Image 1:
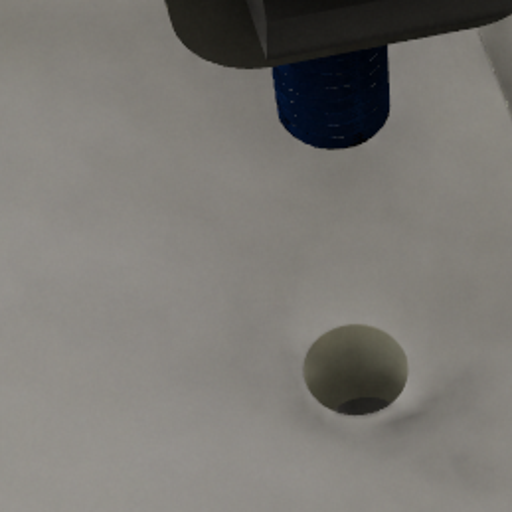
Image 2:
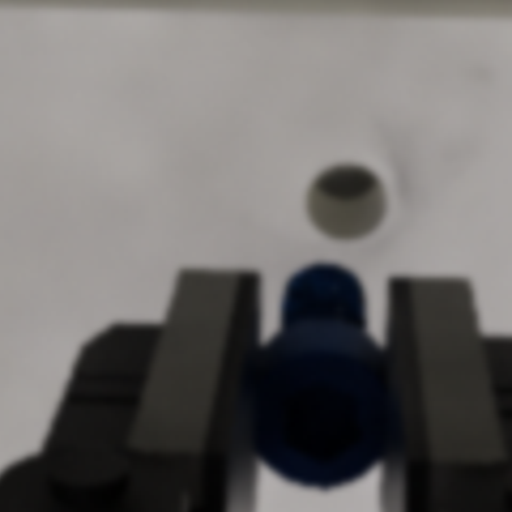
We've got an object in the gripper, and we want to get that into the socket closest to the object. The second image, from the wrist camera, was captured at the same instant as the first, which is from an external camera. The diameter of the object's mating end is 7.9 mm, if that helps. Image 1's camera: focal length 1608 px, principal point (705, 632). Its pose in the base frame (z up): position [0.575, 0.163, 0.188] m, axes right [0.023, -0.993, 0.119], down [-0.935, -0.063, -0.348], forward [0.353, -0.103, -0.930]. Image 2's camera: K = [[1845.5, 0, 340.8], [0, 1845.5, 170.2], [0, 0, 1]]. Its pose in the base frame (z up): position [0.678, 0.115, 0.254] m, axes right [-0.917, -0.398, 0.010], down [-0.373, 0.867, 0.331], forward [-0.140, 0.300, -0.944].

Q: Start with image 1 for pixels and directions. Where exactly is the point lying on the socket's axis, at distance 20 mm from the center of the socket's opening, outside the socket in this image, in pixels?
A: (334, 239)

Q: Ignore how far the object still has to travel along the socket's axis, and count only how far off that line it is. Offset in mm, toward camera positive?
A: -2.9 mm

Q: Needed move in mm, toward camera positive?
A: 2.9 mm

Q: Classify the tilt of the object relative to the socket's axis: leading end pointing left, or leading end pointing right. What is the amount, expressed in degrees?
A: 2.1 degrees left

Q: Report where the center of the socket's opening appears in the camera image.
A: (356, 368)

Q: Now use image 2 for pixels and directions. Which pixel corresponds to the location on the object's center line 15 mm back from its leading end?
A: (322, 360)

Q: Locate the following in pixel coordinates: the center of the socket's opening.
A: (346, 202)

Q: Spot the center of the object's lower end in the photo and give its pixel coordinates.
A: (323, 299)

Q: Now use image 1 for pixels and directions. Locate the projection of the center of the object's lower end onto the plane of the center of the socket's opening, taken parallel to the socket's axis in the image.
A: (368, 338)

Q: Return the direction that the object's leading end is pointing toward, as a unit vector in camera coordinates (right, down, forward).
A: [-0.15, 0.37, 0.92]

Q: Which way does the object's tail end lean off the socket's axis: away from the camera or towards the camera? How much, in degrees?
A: 0.9 degrees away

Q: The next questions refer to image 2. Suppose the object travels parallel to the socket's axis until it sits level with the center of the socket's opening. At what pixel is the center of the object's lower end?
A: (323, 186)

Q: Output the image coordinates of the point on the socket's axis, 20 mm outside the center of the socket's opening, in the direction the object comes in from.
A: (349, 270)

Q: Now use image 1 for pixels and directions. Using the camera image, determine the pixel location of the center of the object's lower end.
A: (334, 105)
